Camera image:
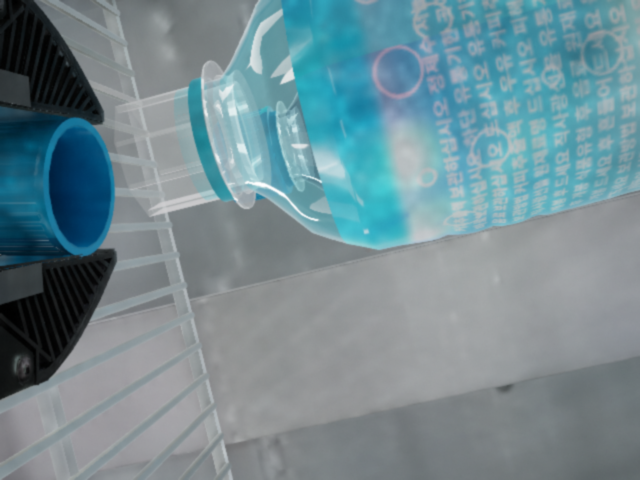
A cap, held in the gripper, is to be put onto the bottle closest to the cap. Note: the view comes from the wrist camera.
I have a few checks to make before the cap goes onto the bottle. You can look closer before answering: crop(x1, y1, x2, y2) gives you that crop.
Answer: crop(0, 70, 280, 350)
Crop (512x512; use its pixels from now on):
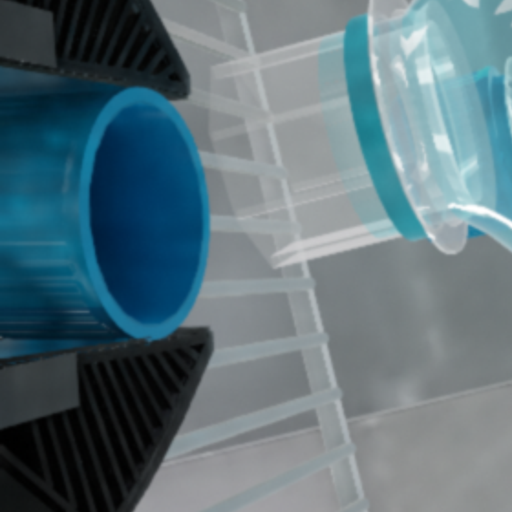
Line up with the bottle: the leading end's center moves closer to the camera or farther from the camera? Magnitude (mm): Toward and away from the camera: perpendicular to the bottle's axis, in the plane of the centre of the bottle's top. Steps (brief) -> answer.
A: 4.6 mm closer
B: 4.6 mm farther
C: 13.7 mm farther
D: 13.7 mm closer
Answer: Leading end at (151, 214), bottle at (254, 164)
Gap along the axis ≈ 16.2 mm
Pushed straight on, it lands at (273, 183)
Its miss has a component of 12.2 px farther from the camera
Scale that way ≈ 2.63 px/mm
Offset = 12.2 / 2.63 = 4.6 mm
So: A
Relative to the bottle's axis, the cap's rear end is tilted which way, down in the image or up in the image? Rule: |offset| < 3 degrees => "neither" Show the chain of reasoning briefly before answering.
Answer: Leading end at (151, 214)
20 mm back along its center line: (7, 220)
If it were straight, that would be at (4, 253)
The difference has a component of 31.4 px up in the image
At about 7.99 px/mm, that's 31.4 / 7.99 = 3.9 mm
Its rear end leans asin(3.9 / 20) = 11° that way, so its leading end points down in the image
So: up
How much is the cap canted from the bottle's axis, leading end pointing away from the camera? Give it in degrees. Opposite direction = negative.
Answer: -6
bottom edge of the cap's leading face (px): (166, 339)
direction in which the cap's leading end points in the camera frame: [0.98, -0.02, -0.20]
